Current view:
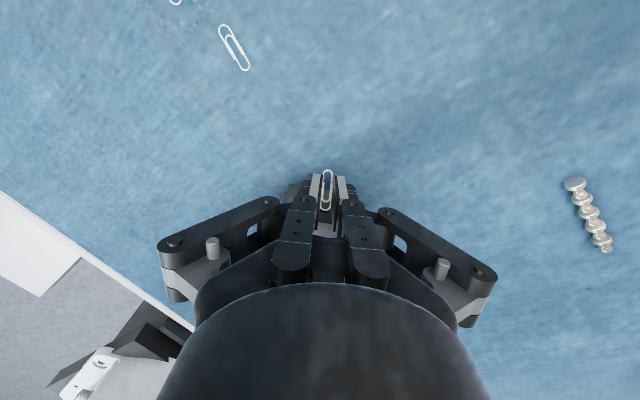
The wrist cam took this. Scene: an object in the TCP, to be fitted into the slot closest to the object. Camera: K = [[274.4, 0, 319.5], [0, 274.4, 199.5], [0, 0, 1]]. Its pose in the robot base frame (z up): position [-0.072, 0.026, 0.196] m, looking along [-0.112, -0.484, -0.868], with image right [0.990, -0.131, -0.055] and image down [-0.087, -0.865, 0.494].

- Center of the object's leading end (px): [324, 210]
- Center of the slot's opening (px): [320, 211]
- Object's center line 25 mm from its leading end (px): [328, 174]
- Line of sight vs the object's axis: 77°
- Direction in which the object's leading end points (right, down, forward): [-0.09, 0.98, 0.19]
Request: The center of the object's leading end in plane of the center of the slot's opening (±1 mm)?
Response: Yes
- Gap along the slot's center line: 0.9 mm
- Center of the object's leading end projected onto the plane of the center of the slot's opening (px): [324, 211]
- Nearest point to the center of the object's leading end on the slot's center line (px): [320, 210]
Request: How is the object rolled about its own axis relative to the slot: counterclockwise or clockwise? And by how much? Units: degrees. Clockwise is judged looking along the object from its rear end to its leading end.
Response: Hard to tell from this view: somewhere between 33° clockwise and 5° counterclockwise. I'd look again from closer, or from another side.
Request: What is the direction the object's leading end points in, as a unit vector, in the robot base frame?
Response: [-0.20, -0.93, 0.32]
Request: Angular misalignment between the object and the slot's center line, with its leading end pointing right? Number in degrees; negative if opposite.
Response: +4
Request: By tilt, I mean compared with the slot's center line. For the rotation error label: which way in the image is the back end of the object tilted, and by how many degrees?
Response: Left, 4°
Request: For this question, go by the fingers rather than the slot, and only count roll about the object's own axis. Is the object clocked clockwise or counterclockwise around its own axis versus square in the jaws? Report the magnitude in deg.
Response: Can't tell exactly from this view: probably between 28° clockwise and 9° counterclockwise. A closer look or another angle would help.
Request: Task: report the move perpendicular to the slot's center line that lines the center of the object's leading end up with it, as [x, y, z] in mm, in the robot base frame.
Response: [-2.7, 0.8, 0.1]
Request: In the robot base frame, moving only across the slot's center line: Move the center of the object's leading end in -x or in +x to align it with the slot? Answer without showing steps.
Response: -x
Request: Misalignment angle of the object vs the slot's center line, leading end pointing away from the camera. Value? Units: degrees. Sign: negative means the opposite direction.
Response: -19
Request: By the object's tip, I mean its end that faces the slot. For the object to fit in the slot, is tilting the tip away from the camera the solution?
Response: Yes
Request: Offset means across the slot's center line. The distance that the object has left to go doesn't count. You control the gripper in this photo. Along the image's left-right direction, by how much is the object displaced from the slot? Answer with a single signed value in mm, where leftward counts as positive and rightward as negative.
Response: -2.8 mm
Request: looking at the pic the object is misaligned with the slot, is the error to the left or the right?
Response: to the right
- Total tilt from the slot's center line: 19°
